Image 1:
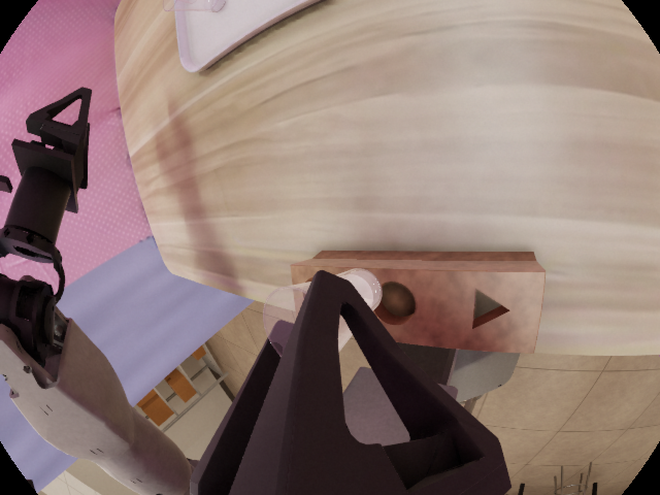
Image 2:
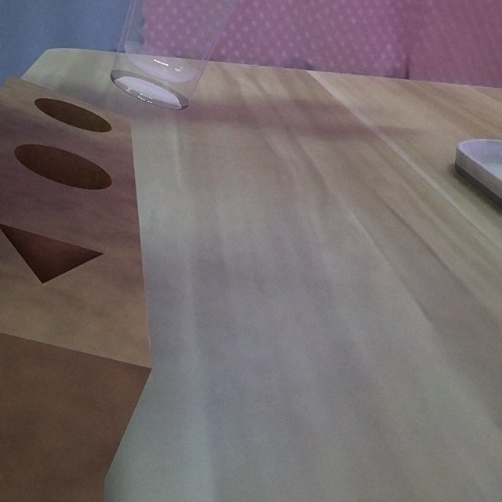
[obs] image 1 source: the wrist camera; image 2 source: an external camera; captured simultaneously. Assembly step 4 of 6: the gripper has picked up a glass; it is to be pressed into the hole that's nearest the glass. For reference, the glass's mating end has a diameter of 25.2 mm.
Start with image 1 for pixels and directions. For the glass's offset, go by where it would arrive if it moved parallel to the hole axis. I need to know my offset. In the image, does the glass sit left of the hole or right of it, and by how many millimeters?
Left of it, 8.9 mm
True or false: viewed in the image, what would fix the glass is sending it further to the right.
True
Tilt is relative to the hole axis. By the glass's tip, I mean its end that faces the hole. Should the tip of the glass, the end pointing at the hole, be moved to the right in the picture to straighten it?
Yes
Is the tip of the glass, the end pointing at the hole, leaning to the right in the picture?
No
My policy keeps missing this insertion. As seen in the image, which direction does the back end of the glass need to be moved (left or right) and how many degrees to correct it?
Left, 2 degrees
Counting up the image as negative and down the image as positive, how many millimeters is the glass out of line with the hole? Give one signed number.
-15.5 mm
